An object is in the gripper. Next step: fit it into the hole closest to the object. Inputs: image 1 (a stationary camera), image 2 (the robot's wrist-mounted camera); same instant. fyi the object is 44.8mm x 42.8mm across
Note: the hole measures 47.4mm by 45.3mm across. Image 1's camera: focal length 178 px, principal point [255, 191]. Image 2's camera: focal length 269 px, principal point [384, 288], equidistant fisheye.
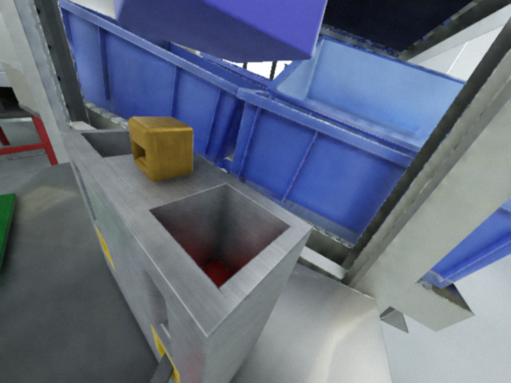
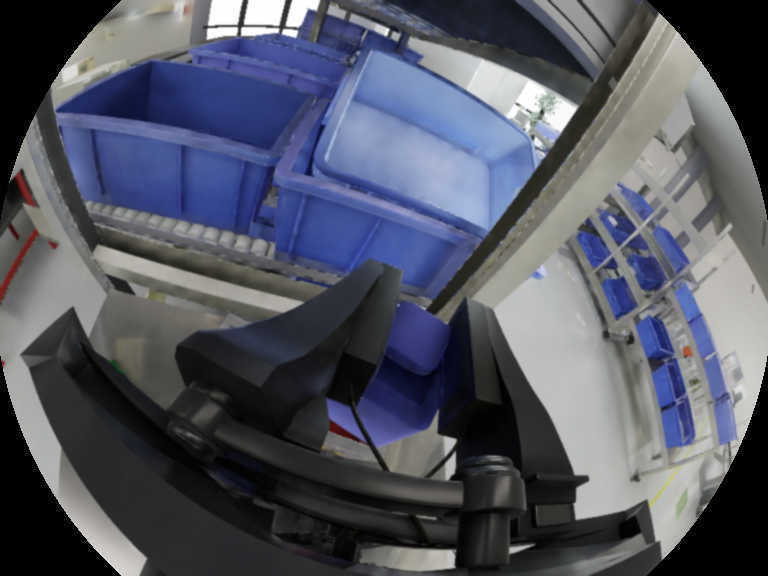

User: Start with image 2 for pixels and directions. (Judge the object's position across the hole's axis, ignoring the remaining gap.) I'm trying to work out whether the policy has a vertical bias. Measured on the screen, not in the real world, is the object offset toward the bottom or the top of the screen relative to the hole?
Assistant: Bottom
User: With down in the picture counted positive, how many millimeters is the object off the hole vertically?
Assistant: 1.4 mm
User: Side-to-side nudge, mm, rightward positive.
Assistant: 10.8 mm
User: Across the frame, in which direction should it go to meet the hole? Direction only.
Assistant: right
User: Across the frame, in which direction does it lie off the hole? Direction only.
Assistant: left
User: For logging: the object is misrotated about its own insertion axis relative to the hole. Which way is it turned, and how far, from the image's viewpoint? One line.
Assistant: clockwise 13.9 degrees
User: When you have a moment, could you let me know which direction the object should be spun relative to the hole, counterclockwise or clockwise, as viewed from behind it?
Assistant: Counterclockwise
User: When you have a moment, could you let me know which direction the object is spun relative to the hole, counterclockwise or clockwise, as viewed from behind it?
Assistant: Clockwise
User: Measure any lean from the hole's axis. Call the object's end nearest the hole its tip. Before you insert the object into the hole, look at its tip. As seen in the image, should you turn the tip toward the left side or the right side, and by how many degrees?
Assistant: The left side, 2.8 degrees
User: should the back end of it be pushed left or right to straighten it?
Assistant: right
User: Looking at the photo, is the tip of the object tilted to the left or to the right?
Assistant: To the right.
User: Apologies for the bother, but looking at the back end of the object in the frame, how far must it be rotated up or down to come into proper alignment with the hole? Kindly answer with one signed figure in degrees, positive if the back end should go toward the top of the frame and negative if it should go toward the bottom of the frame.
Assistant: -3.9°
